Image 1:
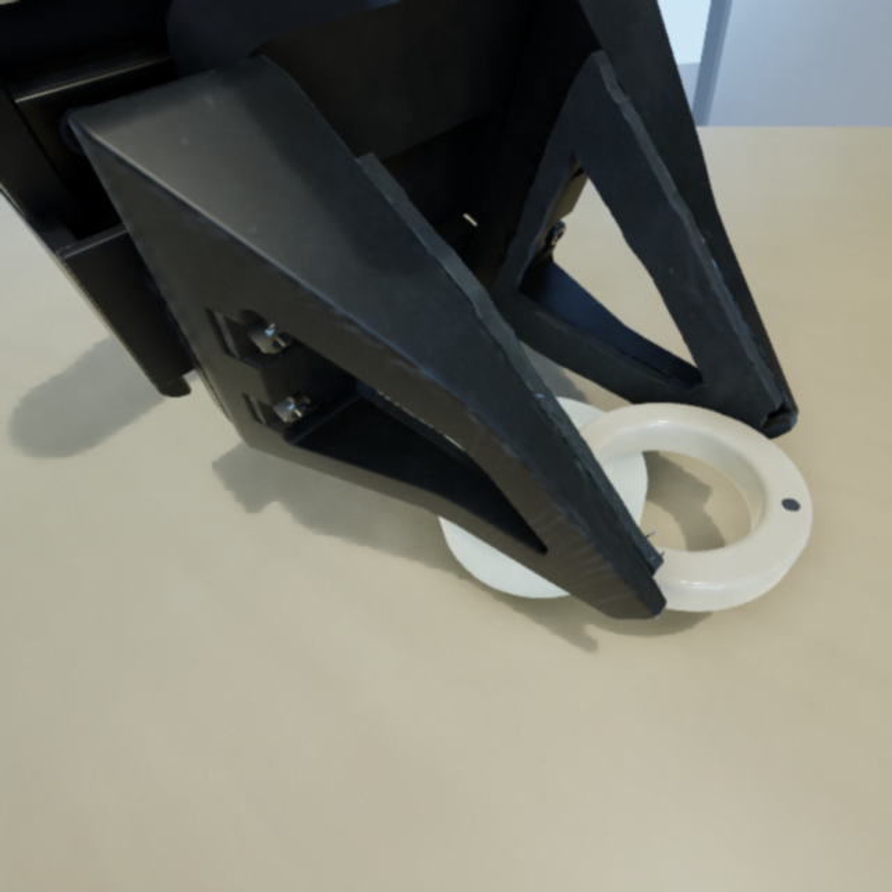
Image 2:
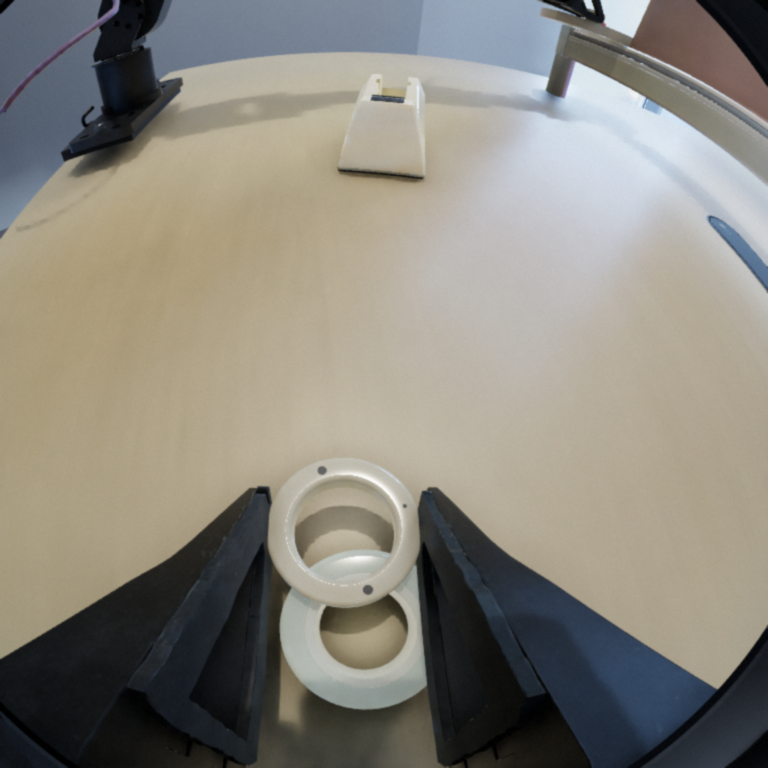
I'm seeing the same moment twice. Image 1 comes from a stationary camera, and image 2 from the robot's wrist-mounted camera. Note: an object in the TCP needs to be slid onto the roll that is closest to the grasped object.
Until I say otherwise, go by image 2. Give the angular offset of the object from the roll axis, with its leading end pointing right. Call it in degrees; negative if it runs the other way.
0
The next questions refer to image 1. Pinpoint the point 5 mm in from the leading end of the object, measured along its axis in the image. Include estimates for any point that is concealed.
(670, 490)
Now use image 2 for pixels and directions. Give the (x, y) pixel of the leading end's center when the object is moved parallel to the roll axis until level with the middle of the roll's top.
(344, 535)
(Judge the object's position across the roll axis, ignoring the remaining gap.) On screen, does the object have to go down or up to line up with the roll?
Down
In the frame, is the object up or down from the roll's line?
It's up from the line in the frame.
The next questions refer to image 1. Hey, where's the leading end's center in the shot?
(665, 507)
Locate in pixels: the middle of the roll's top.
(533, 462)
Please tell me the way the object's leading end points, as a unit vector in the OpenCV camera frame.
[0.16, 0.67, 0.72]
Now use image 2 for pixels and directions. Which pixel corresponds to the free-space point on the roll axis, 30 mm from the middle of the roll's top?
(371, 636)
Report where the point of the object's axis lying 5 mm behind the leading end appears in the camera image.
(343, 531)
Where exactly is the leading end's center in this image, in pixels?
(344, 535)
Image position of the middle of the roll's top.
(365, 630)
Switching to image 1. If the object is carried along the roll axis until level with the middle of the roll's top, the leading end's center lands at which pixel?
(664, 510)
